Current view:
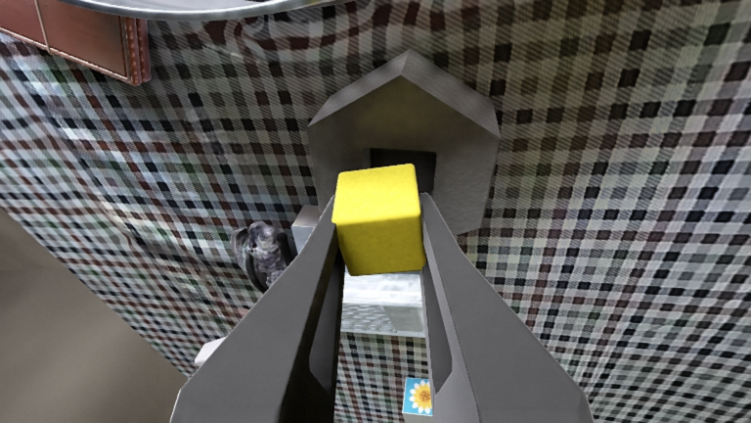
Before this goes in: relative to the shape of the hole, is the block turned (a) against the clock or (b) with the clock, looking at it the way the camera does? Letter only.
a

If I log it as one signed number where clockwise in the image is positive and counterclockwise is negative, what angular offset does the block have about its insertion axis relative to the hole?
-8°

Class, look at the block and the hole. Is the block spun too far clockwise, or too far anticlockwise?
anticlockwise

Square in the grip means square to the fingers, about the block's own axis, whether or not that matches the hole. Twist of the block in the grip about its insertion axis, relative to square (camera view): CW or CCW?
CCW

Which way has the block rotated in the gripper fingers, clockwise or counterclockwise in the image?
Counterclockwise

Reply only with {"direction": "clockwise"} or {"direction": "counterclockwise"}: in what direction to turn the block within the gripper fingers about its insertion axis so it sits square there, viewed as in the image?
{"direction": "clockwise"}

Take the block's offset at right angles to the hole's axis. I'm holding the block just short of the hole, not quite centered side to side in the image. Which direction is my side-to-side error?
Leftward.

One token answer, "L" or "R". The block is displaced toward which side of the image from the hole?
L

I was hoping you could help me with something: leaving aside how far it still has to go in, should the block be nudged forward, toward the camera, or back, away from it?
back

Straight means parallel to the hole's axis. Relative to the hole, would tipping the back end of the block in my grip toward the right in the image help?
No
